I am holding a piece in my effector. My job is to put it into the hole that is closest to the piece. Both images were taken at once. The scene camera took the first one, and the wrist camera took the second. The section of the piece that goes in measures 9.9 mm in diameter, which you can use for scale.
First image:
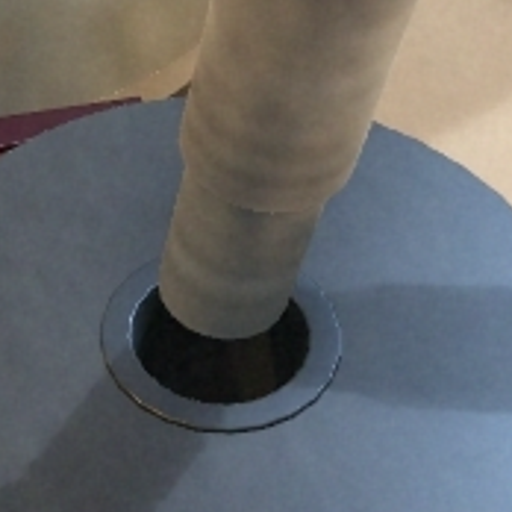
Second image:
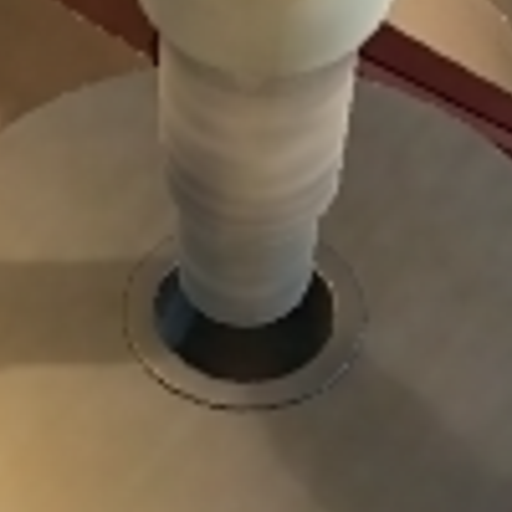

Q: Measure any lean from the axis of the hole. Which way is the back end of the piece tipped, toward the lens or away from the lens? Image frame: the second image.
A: Toward the lens

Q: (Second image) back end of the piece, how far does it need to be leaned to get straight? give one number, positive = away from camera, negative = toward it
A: +7.7°
